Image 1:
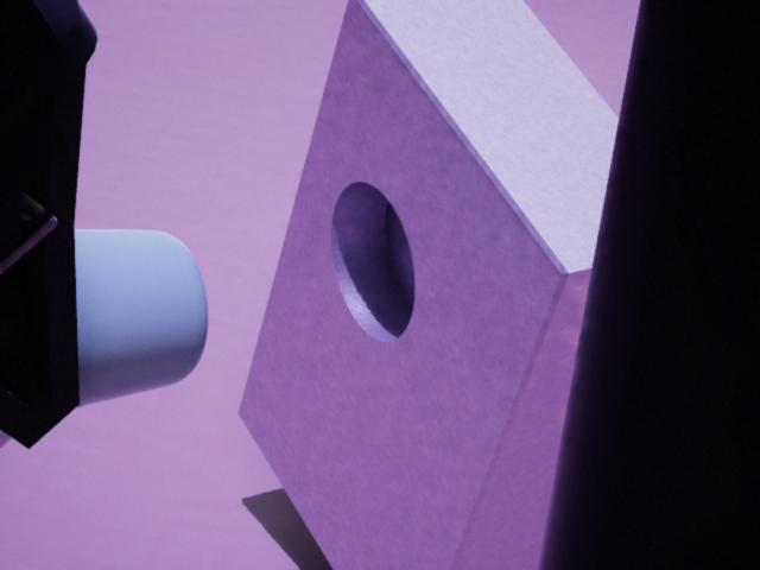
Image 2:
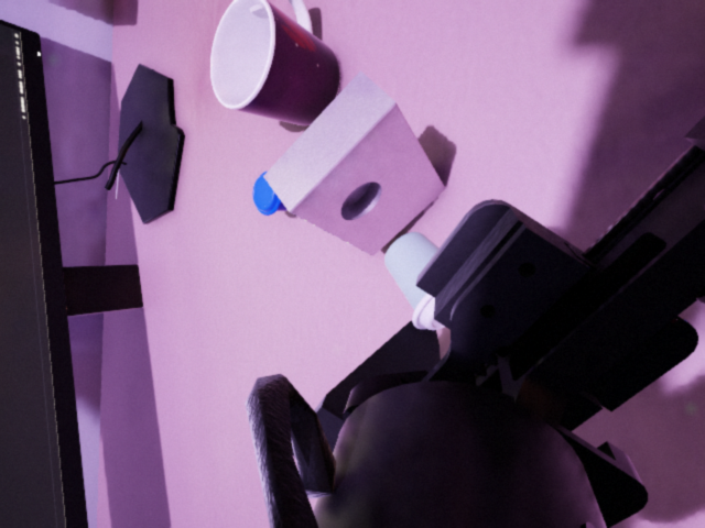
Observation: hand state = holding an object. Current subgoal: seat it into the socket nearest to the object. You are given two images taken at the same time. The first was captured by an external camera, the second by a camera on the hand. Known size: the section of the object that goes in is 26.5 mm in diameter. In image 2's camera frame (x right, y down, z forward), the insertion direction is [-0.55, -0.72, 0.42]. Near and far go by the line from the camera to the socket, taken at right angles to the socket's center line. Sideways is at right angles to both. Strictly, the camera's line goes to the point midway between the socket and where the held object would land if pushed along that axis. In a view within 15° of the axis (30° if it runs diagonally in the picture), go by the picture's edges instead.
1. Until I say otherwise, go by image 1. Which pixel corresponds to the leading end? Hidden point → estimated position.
[171, 306]
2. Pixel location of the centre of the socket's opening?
[371, 262]
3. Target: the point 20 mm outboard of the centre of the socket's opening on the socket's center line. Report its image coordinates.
[267, 285]
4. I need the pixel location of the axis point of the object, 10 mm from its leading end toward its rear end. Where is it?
[117, 312]
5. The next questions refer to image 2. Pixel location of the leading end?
[403, 249]
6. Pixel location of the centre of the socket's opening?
[361, 201]
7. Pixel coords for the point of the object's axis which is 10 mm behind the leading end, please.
[414, 262]
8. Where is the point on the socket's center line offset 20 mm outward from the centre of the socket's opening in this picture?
[382, 226]
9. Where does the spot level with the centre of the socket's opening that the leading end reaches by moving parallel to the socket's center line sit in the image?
[361, 201]
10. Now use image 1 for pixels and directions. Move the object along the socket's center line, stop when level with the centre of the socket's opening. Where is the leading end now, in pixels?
[372, 262]
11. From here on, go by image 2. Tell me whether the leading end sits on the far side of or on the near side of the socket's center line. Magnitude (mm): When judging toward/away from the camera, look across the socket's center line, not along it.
0.2 mm to the near side
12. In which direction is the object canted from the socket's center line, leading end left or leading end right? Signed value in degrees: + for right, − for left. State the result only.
0
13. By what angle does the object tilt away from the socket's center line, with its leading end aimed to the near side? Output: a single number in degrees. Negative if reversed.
-9
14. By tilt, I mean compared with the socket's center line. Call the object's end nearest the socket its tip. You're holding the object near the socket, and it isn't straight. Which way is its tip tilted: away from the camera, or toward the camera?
away
